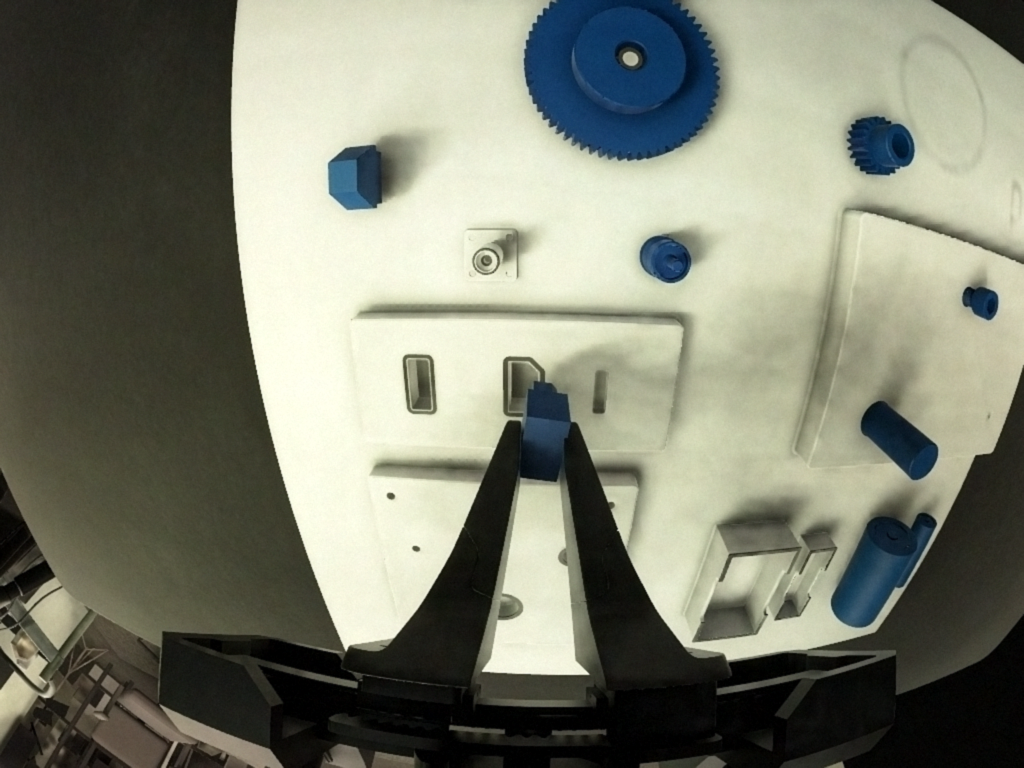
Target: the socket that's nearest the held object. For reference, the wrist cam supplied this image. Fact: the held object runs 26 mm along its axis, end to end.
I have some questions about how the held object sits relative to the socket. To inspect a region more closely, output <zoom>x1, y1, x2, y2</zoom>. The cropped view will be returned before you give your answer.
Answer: <zoom>480, 330, 620, 470</zoom>
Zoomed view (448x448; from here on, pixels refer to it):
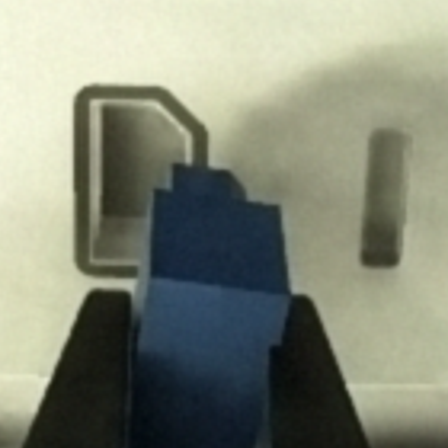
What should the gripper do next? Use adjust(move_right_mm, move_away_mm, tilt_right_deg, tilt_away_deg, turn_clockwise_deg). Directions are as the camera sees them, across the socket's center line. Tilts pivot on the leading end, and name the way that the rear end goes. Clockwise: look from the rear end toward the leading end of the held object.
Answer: adjust(-6.2, -1.3, -1, -4, 0)
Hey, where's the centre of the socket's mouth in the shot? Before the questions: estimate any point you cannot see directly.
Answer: [140, 184]
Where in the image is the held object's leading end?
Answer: [197, 238]
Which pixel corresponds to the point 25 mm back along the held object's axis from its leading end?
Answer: [199, 380]
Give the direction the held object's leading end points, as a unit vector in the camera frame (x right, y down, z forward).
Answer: [0.05, -0.46, 0.89]
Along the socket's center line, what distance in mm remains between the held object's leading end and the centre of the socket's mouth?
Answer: 10 mm
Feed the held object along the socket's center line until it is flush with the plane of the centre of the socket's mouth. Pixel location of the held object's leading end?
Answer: [197, 197]
